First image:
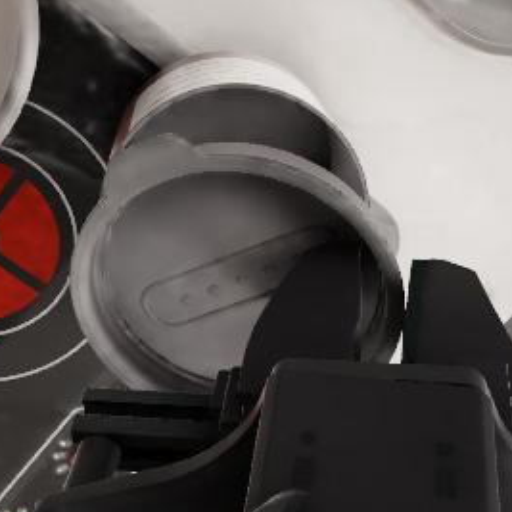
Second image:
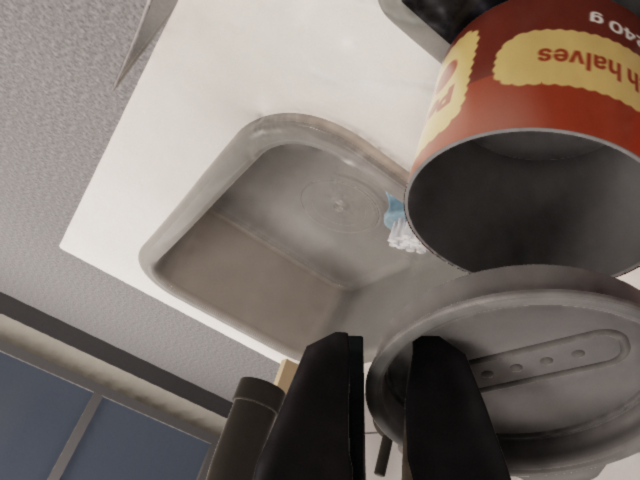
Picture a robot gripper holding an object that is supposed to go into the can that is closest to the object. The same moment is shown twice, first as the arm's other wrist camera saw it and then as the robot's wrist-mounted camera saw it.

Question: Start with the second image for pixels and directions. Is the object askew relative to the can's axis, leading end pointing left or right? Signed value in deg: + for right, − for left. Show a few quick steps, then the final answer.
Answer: Leading end at [515, 362]
10 mm back along its center line: [523, 401]
If it were straight, that would be at [510, 405]
The difference has a component of 12.1 px right
At about 5.12 px/mm, that's 12.1 / 5.12 = 2.4 mm
Its rear end leans asin(2.4 / 10) = 14° that way, so its leading end points left
Answer: -14
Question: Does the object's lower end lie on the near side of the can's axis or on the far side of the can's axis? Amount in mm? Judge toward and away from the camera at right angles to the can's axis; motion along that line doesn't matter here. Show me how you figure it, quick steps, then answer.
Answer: The second image: leading end at [515, 362], can at [527, 221]
The first image: leading end at [243, 275], can at [236, 218]
Let g be the gap along the axis, d the offset away from the second image's camera, and s the offset to the right in the second image
s ≈ 0.8 mm
In the second image it looks 31.4 mm out along the axis: 0.79 g + 0.62 d = 31.4
In the first image it looks 11.8 mm out along the axis: 0.31 g - 0.95 d - 0.03 s = 11.8
Solving: g = 39.4 mm, d = 0.4 mm
Answer: 0.4 mm to the far side
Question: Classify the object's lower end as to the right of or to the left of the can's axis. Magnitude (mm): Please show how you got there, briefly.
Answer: Leading end at [515, 362], can at [527, 221]
Gap along the axis ≈ 39.6 mm
Pushed straight in, it lands at [530, 222]
Its miss has a component of 3.5 px right
Scale that way ≈ 4.1 px/mm
Offset = 3.5 / 4.1 = 0.9 mm
Answer: 0.9 mm right
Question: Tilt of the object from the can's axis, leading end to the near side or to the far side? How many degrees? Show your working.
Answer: If it were straight, the object would be seen about 66° from end-on
It's seen about 54° from end-on
Its rear end leans 66 - 54 = 12° to the near side, so its leading end points to the far side
Answer: 12° to the far side
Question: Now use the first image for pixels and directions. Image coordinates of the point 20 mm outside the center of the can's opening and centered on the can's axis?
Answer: [241, 245]
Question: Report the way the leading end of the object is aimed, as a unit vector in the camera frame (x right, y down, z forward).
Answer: [0.09, -0.56, 0.82]
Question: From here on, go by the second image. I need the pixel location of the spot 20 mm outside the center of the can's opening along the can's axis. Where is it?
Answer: [519, 285]
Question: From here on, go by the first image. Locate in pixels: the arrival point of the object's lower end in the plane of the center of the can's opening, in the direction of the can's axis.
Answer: [232, 216]
